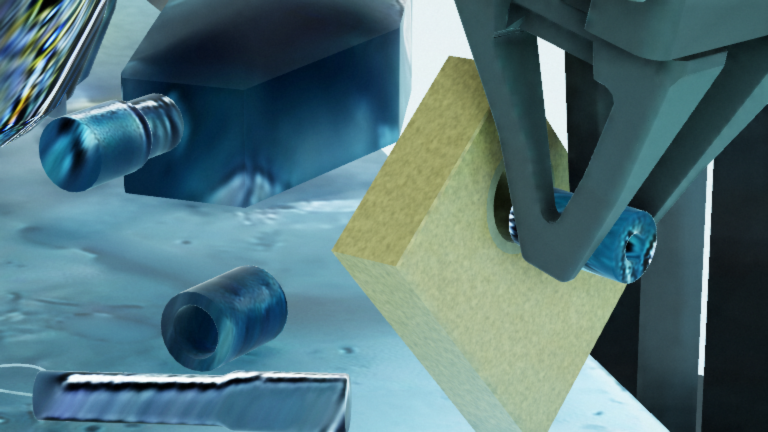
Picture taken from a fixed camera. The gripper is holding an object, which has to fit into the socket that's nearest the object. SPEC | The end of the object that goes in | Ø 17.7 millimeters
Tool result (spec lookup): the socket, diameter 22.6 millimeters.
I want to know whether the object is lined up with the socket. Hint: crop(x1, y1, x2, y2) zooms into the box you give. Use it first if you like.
crop(460, 100, 700, 340)
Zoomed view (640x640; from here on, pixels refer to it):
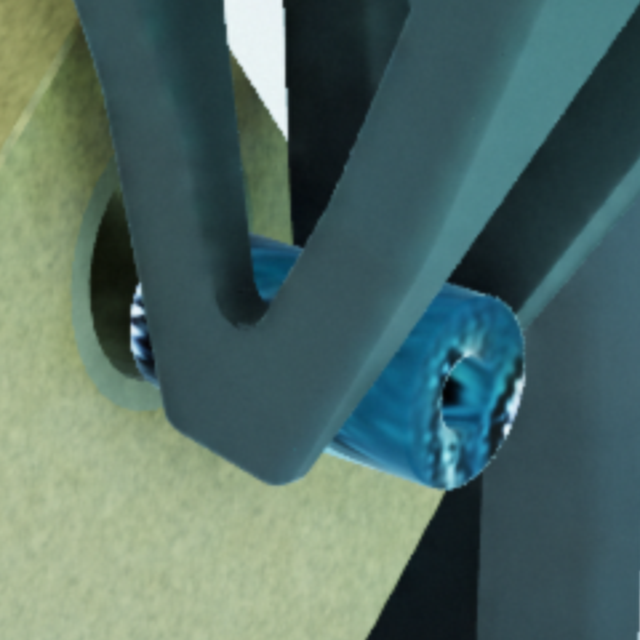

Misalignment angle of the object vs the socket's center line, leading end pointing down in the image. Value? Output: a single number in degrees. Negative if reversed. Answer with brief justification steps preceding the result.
Leading end at (184, 304)
30 mm back along its center line: (443, 386)
If it were straight, that would be at (455, 362)
The difference has a component of 26.1 px down in the image
At about 11.18 px/mm, that's 26.1 / 11.18 = 2.3 mm
Its back end leans asin(2.3 / 30) = 4° that way, so its leading end points up in the image
Final answer: -4

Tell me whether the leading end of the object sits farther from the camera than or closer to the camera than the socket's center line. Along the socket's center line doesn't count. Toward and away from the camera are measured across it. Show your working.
Leading end at (184, 304), socket at (163, 260)
Gap along the axis ≈ 1.4 mm
Pushed straight in, it lands at (172, 301)
Its miss has a component of 17.0 px farther from the camera
Scale that way ≈ 6.15 px/mm
Offset = 17.0 / 6.15 = 2.8 mm
Final answer: farther

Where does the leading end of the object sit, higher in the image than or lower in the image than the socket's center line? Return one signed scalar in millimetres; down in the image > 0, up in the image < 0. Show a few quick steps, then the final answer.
Leading end at (184, 304), socket at (163, 260)
Gap along the axis ≈ 1.4 mm
Pushed straight in, it lands at (172, 301)
Its miss has a component of 37.9 px down in the image
Scale that way ≈ 10.79 px/mm
Offset = 37.9 / 10.79 = 3.5 mm
Final answer: 3.5

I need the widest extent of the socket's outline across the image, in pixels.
244

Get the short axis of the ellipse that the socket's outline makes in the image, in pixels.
139

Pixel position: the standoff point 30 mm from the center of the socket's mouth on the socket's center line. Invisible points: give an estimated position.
(434, 317)

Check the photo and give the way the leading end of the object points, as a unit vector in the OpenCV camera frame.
[-0.73, -0.25, 0.64]
